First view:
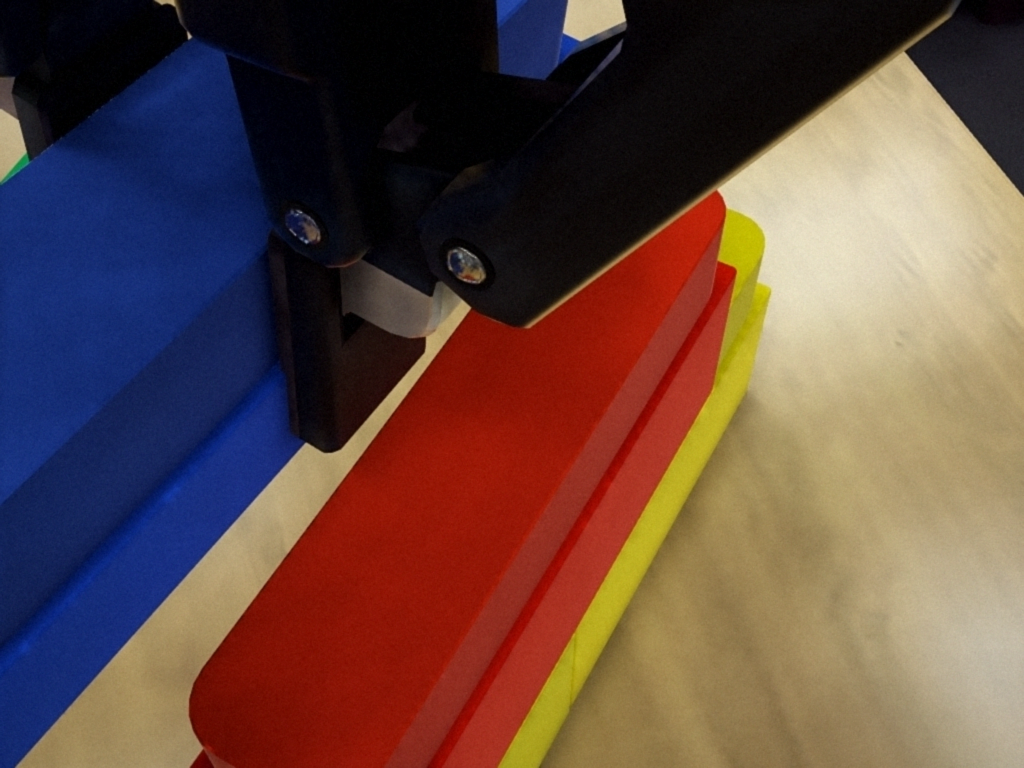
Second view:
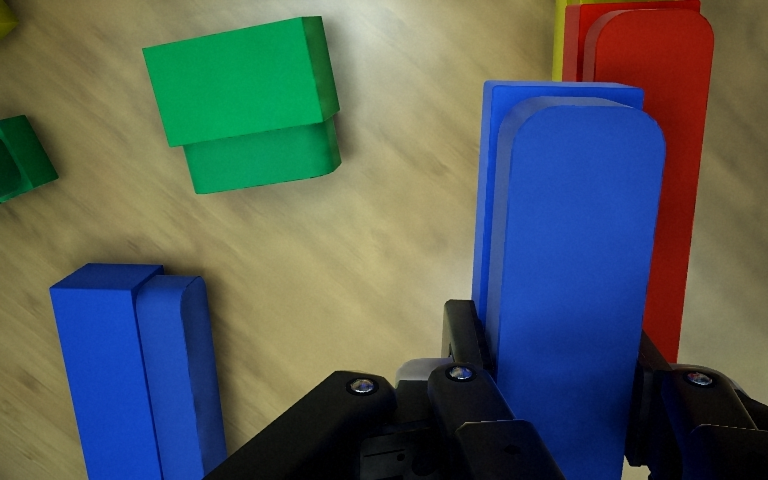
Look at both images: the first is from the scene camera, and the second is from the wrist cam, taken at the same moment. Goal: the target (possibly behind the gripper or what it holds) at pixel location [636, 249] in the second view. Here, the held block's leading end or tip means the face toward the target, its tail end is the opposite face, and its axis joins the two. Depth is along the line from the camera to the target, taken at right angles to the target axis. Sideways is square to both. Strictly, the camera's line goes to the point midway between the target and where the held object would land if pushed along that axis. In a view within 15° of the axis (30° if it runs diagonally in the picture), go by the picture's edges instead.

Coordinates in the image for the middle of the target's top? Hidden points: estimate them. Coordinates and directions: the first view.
[494, 417]

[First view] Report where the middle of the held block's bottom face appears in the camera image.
[250, 347]

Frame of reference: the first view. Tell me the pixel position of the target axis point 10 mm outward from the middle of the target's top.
[493, 377]

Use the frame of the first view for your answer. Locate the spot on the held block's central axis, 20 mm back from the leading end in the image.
[238, 251]

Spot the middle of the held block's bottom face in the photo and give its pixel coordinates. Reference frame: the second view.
[529, 331]

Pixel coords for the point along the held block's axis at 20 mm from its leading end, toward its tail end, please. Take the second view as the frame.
[543, 367]

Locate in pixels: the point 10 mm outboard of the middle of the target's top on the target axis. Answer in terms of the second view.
[644, 262]

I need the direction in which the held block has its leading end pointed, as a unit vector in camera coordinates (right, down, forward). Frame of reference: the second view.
[0.04, -0.29, 0.96]

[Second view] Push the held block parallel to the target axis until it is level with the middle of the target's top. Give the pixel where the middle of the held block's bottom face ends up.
[526, 303]

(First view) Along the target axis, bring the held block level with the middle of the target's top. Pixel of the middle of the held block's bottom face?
[271, 422]

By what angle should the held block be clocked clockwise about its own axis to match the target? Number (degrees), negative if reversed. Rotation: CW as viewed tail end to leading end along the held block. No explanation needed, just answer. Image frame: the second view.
-3

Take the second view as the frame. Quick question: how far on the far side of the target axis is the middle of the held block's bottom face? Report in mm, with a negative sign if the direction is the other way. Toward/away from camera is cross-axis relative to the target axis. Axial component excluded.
5.8

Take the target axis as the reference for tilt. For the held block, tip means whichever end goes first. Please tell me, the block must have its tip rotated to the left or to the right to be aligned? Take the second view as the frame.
To the right.

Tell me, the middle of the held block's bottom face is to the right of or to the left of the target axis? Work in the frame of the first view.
Left

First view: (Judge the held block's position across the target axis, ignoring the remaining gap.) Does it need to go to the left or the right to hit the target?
right

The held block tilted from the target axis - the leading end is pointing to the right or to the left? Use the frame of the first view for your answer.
Left

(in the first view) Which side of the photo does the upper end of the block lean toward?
The right.
